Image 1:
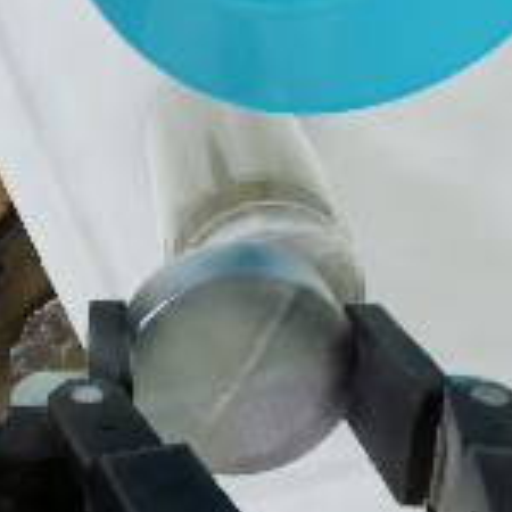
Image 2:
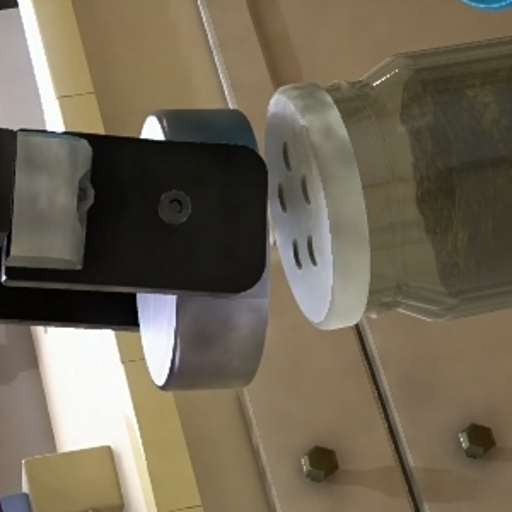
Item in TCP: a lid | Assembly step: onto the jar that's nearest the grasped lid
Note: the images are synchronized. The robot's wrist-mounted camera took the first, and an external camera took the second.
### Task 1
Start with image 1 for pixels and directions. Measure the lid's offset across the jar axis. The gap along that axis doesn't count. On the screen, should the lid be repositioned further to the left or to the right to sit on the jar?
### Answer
It should be repositioned further to the right.

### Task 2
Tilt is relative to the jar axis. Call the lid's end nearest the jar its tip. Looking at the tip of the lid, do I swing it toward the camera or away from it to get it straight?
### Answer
Toward

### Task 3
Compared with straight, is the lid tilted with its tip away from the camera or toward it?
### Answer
It's tilted with its tip away from the camera.

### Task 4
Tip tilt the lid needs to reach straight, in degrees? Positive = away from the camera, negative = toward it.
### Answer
-8°

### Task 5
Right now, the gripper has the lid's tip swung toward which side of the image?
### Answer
Left

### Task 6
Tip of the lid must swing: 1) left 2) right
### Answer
2

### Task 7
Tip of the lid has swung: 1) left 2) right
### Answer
1
